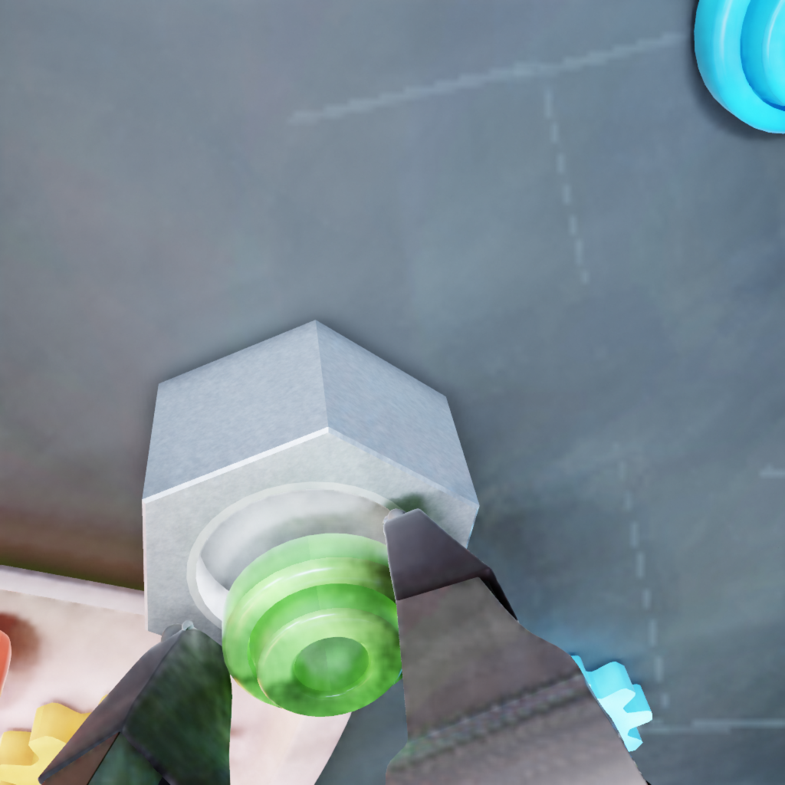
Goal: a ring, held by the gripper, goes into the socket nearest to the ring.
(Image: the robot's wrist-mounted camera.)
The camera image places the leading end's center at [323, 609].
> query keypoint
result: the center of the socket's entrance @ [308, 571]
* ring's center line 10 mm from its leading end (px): [329, 653]
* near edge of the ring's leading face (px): [316, 530]
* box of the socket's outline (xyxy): [195, 489, 418, 642]
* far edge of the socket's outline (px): [314, 641]
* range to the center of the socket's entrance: 15.0 cm
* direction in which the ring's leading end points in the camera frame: [-0.18, -0.50, 0.85]
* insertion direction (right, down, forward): [-0.14, -0.60, 0.79]
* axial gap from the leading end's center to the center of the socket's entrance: 5.1 mm
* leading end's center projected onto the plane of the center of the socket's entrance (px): [321, 585]
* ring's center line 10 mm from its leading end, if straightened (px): [327, 658]
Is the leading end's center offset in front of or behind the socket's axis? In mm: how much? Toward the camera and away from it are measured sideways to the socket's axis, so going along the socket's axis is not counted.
4.0 mm behind
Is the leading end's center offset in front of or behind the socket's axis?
behind
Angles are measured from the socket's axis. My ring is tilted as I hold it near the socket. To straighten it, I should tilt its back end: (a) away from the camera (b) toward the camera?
a
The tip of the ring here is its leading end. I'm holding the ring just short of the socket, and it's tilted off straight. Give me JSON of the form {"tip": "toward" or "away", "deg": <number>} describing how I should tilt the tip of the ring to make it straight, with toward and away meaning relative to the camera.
{"tip": "toward", "deg": 6}
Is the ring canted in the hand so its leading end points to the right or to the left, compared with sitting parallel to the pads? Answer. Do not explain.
left
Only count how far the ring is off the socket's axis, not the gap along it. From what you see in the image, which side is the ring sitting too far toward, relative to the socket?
The right
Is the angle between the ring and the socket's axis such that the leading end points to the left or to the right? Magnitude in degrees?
2° left
